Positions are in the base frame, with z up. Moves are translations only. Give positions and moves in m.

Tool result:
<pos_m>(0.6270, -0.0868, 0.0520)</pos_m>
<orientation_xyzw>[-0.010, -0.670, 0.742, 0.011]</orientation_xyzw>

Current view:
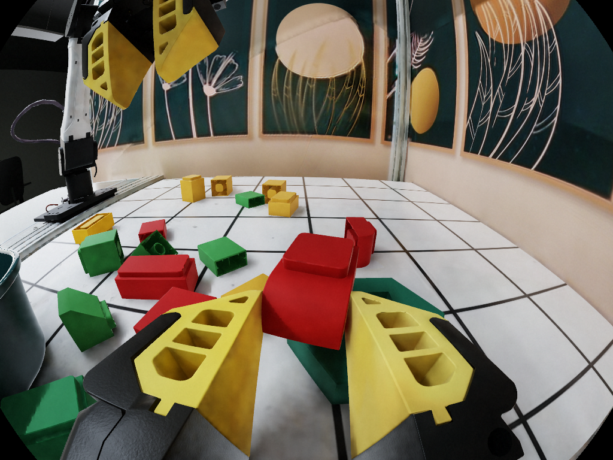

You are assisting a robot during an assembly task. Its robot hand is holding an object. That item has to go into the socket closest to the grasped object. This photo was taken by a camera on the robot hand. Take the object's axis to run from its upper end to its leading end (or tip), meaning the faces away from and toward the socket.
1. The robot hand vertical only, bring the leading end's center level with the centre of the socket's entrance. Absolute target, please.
(0.6270, -0.0868, 0.0299)
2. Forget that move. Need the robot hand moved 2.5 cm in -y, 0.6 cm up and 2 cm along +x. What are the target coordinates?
(0.6470, -0.1118, 0.0580)
